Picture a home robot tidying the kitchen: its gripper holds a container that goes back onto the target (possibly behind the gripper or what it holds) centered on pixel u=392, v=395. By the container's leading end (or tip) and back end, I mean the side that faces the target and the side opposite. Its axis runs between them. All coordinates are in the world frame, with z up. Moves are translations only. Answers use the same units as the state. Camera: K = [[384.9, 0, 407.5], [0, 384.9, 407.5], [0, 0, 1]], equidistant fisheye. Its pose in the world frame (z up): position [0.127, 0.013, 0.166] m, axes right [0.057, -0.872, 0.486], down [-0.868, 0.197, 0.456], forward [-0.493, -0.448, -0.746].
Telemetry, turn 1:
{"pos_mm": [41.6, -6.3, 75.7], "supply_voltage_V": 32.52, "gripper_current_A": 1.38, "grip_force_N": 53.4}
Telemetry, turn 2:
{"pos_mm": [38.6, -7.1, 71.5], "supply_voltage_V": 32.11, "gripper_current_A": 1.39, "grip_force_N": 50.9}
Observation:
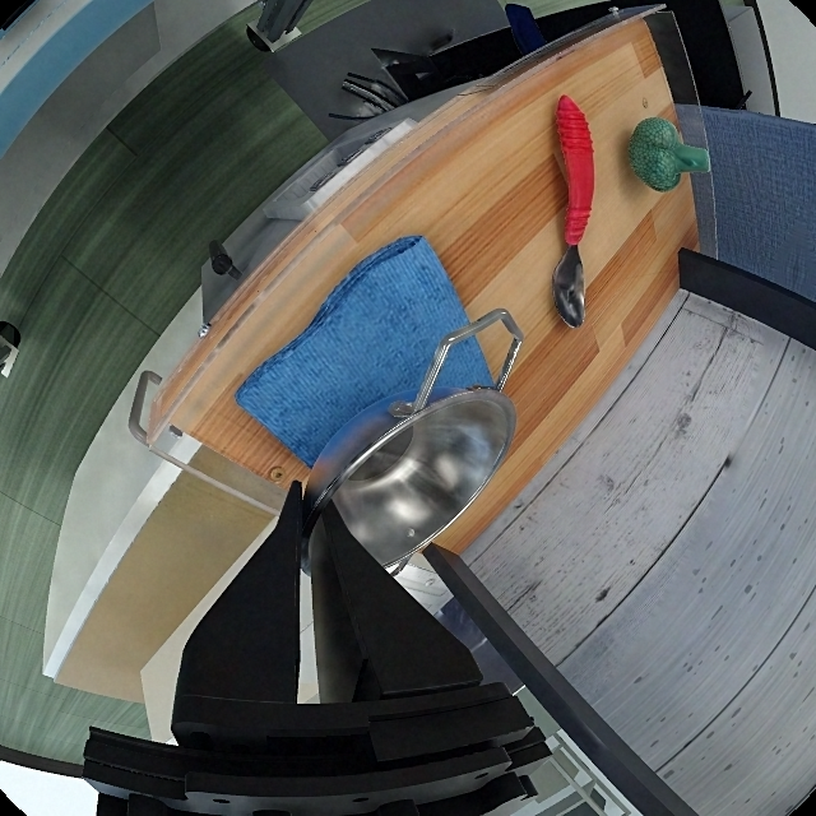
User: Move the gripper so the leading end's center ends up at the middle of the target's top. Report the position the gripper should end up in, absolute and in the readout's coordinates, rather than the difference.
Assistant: [45.0, -27.7, 44.4]
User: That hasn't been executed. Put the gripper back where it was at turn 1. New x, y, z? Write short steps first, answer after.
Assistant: Now at [38.6, -7.1, 71.5]
Move by [3.0, 0.8, 4.2]
x: 38.6 + 3.0 = 41.6
y: -7.1 + 0.8 = -6.3
z: 71.5 + 4.2 = 75.7
Final answer: [41.6, -6.3, 75.7]
